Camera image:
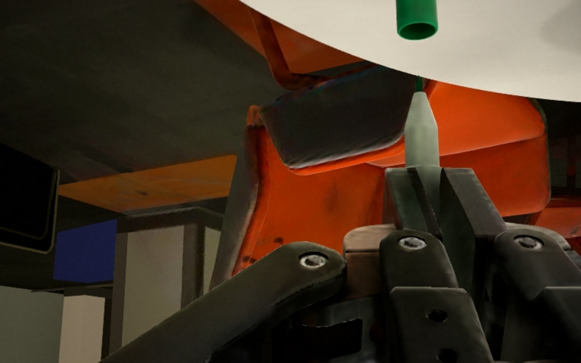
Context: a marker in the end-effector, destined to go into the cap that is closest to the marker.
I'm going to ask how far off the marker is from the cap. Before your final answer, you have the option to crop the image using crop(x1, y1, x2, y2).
crop(290, 0, 540, 250)
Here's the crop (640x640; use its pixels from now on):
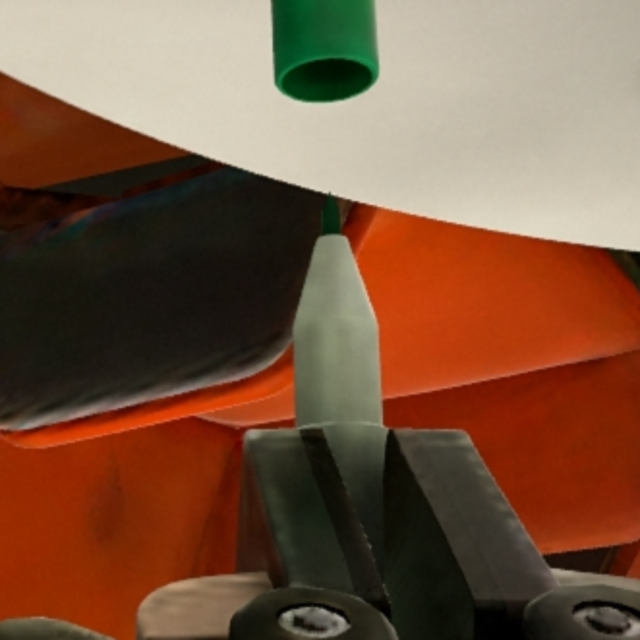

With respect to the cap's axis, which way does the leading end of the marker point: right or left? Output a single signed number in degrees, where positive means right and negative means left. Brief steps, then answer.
Leading end at [329, 190]
20 mm back along its center line: [337, 384]
If it were straight, that would be at [338, 379]
The difference has a component of 1.8 px left
At about 10.37 px/mm, that's 1.8 / 10.37 = 0.2 mm
Its rear end leans asin(0.2 / 20) = 1° that way, so its leading end points right
Final answer: +1

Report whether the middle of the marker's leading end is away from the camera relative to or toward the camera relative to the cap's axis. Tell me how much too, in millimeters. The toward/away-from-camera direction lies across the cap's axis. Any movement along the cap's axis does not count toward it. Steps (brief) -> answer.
Leading end at [329, 190], cap at [326, 80]
Gap along the axis ≈ 13.3 mm
Pushed straight in, it lands at [324, 71]
Its miss has a component of 8.8 px toward the camera
Scale that way ≈ 4.57 px/mm
Offset = 8.8 / 4.57 = 1.9 mm
Final answer: Toward, 1.9 mm

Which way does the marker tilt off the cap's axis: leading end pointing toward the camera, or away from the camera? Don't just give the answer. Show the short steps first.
If it were straight, the marker would be seen about 66° from end-on
It's seen about 71° from end-on
Its rear end leans 71 - 66 = 5° away from the camera, so its leading end points toward the camera
Final answer: Toward
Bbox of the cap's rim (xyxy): [281, 58, 372, 101]
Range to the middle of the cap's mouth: 19.3 cm
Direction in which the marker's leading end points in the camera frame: [0.00, -0.98, 0.18]
